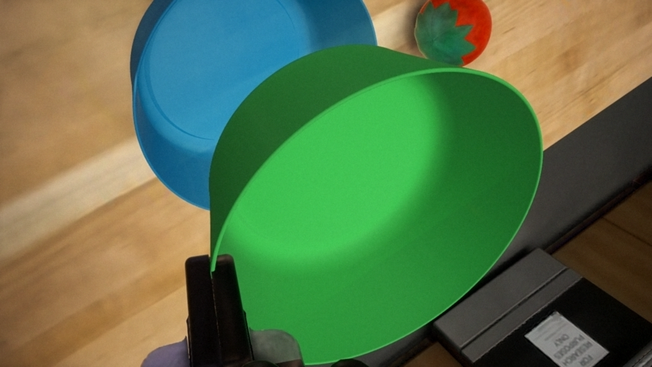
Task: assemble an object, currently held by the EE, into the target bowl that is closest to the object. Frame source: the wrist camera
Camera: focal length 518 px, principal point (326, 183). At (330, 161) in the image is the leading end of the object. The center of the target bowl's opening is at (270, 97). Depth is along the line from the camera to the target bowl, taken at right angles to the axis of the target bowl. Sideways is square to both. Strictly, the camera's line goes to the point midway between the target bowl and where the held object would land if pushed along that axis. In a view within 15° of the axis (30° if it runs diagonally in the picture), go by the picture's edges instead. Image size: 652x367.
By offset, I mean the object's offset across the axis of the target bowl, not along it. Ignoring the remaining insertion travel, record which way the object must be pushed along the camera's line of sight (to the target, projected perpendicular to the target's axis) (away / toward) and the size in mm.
Toward, 6.6 mm

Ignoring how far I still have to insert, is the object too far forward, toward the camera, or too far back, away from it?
It's too far back.

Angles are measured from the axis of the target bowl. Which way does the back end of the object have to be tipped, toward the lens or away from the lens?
Away from the lens

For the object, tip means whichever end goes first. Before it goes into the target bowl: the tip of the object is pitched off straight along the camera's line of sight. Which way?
Away from the lens

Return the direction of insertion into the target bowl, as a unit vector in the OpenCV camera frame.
[-0.55, -0.47, 0.70]

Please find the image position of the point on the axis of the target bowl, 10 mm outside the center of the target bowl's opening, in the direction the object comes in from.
(281, 105)

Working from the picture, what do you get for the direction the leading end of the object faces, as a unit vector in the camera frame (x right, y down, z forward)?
[-0.42, -0.57, 0.71]

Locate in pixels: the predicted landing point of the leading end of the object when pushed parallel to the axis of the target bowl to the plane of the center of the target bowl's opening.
(272, 115)

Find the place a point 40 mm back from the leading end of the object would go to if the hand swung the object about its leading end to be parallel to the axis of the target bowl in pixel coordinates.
(395, 213)

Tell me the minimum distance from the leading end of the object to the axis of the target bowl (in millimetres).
9.0 mm
